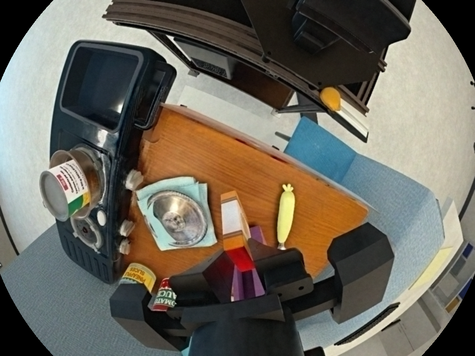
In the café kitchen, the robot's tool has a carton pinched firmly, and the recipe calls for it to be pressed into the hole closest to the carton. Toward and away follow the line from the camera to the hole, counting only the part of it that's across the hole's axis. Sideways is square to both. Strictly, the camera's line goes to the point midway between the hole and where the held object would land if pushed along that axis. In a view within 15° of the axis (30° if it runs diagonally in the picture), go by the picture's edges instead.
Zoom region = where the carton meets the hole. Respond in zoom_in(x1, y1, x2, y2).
zoom_in(180, 180, 350, 350)
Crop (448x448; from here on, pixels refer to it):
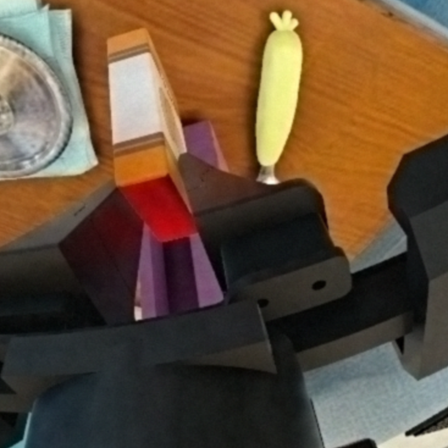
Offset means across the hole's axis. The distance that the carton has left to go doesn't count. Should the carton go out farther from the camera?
No
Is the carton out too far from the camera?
Yes
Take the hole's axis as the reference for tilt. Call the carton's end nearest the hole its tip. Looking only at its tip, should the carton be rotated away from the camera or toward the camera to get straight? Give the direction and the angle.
Toward the camera, 4°
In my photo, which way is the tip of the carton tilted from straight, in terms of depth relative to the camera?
Away from the camera
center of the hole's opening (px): [171, 254]
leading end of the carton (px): [169, 164]
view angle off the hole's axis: 30 degrees
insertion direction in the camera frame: [0.32, 0.80, 0.51]
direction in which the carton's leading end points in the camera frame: [0.30, 0.77, 0.57]
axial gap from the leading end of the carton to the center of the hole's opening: 32.2 mm
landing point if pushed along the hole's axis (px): [189, 201]
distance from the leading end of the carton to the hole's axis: 28.7 mm
